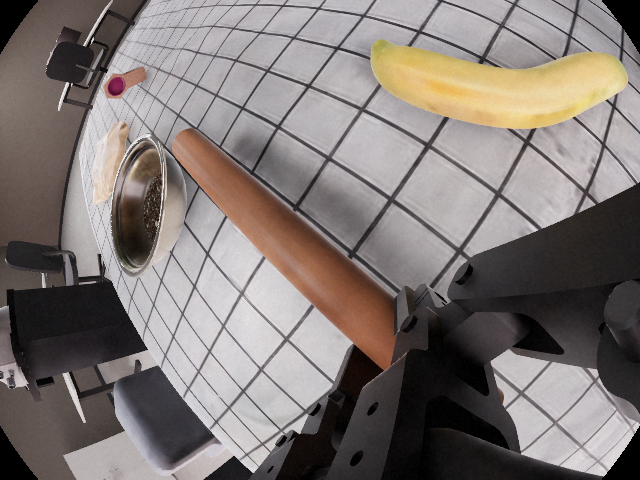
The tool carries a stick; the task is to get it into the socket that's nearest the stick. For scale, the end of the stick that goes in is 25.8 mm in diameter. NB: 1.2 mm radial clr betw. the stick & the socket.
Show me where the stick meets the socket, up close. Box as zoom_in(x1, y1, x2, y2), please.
zoom_in(80, 30, 290, 240)
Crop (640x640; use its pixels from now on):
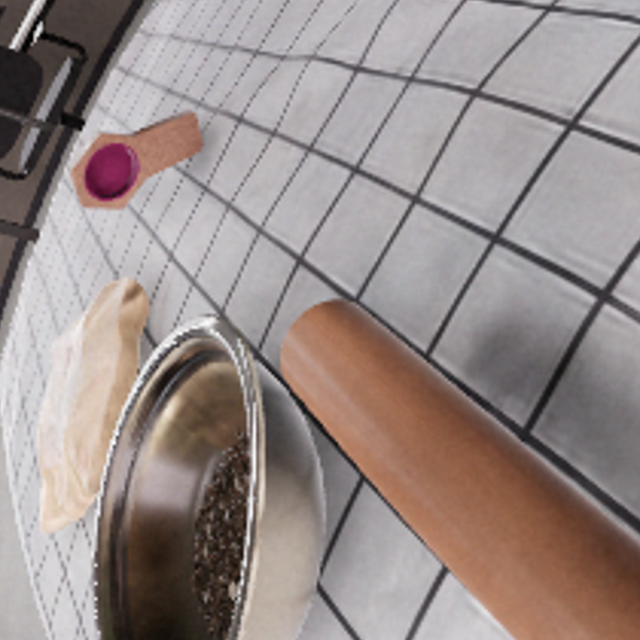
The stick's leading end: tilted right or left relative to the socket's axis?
Right
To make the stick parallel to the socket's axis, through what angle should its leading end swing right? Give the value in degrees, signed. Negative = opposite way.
-4
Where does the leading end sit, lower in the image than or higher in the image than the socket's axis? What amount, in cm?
1.27 cm lower
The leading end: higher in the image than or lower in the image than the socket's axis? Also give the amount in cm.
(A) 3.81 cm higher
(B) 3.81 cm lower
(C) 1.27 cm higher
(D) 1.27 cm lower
D
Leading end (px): (327, 347)
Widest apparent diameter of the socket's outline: 57 px
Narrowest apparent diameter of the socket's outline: 47 px
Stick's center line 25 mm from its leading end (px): (368, 388)
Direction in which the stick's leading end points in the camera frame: [-0.71, -0.61, 0.36]
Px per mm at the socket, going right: 2.0
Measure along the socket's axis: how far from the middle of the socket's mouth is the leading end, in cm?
Hard to tell when looking along the axis: roughly 24.50 to 29.10 cm. A side view would settle it.
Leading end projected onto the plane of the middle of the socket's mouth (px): (121, 191)
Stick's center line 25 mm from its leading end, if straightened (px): (373, 382)
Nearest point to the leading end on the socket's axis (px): (307, 308)
